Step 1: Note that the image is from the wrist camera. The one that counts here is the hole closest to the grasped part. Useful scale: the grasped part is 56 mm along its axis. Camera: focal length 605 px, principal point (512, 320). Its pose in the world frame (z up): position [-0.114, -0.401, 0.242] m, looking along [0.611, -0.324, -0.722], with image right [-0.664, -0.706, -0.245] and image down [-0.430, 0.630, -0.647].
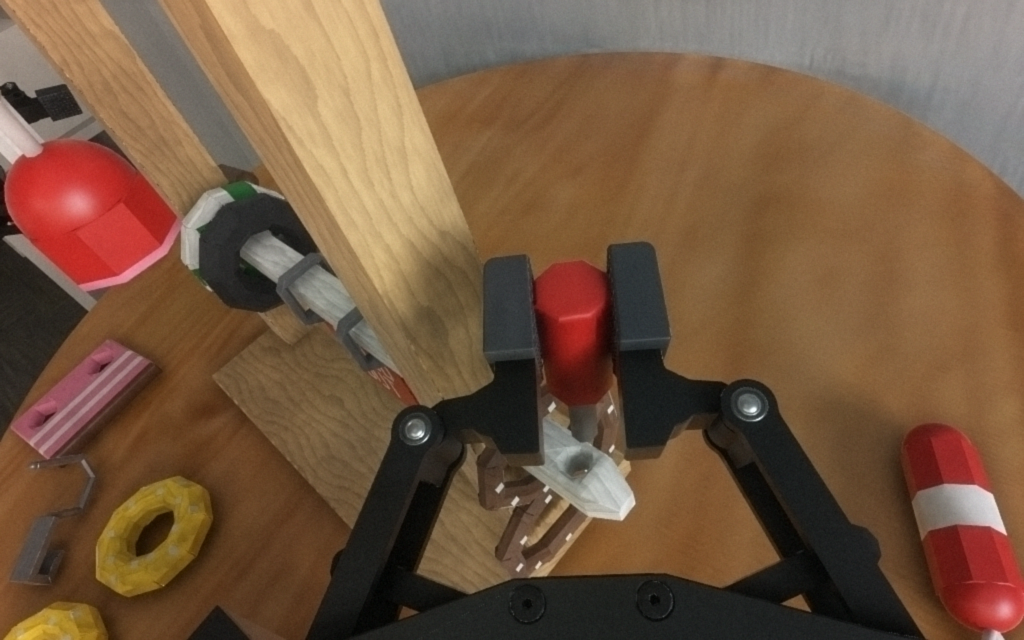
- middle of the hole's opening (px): (575, 462)
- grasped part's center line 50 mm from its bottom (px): (572, 308)
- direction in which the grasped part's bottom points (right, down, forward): [0.14, 0.60, 0.79]
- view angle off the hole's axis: 29°
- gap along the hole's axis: 17.2 mm
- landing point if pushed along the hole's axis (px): (595, 471)

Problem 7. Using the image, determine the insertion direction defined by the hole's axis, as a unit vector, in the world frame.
[0.00, 0.00, -1.00]

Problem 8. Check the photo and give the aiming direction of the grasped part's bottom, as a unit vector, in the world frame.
[0.13, 0.02, -0.99]

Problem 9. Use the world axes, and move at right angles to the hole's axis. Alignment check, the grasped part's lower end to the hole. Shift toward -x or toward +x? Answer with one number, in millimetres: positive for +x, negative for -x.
5.9

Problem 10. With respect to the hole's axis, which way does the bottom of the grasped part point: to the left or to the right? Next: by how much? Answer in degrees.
left, 5°

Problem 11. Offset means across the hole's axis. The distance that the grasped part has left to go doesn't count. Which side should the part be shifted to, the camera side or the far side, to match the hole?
The far side, 4.4 mm.

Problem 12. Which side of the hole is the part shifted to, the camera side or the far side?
The camera side, 4.4 mm.

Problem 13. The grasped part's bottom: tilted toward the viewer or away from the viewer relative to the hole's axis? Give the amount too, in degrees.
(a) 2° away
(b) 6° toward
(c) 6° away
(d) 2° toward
c

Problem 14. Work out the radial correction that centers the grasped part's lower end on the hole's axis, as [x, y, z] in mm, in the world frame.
[5.9, 1.3, 0.0]

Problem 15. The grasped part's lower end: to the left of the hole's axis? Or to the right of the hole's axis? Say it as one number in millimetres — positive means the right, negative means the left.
4.2

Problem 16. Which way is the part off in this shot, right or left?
It's off to the right.

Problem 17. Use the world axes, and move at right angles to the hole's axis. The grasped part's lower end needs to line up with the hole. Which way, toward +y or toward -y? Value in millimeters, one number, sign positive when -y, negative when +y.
-1.3
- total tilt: 8°
